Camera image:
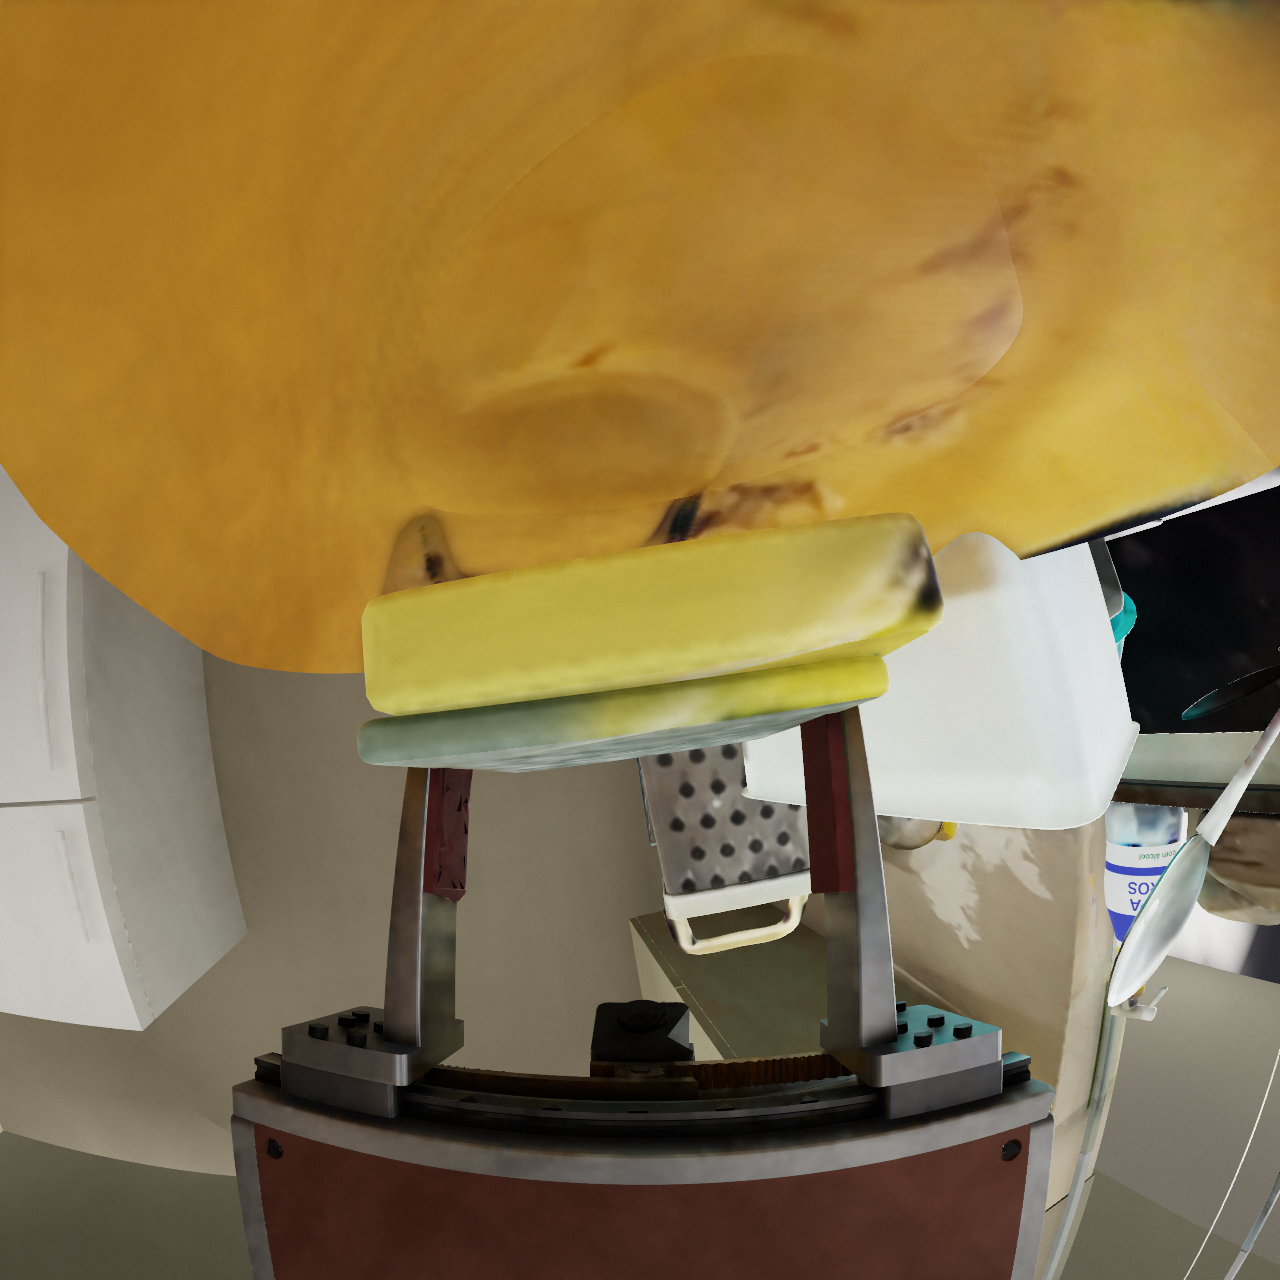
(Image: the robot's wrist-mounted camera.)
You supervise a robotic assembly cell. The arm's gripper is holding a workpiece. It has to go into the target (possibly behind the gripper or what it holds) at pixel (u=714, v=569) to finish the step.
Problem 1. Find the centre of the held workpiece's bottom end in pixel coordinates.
(643,637)
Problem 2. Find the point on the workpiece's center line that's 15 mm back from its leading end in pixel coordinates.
(653,703)
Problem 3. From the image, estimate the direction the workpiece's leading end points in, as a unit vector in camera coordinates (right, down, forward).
[-0.15, -0.97, 0.20]
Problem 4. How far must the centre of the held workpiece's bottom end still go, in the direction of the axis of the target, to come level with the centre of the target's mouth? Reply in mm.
10.1 mm
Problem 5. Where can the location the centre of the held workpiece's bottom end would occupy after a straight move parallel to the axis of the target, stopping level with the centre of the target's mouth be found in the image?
(636,592)
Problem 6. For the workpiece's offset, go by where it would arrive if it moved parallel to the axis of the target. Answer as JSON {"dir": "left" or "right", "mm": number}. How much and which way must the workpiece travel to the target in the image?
{"dir": "right", "mm": 17.0}
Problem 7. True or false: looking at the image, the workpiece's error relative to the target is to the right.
False
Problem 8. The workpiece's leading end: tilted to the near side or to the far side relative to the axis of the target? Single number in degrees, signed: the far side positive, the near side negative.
7
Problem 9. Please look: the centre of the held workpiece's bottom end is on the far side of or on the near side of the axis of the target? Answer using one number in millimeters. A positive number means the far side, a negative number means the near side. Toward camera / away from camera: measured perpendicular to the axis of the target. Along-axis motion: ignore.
14.5
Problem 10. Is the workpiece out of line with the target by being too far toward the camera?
No
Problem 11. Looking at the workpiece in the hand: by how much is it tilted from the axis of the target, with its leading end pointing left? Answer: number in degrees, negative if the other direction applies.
1
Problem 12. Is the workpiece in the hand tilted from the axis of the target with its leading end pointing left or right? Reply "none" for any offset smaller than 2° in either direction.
none
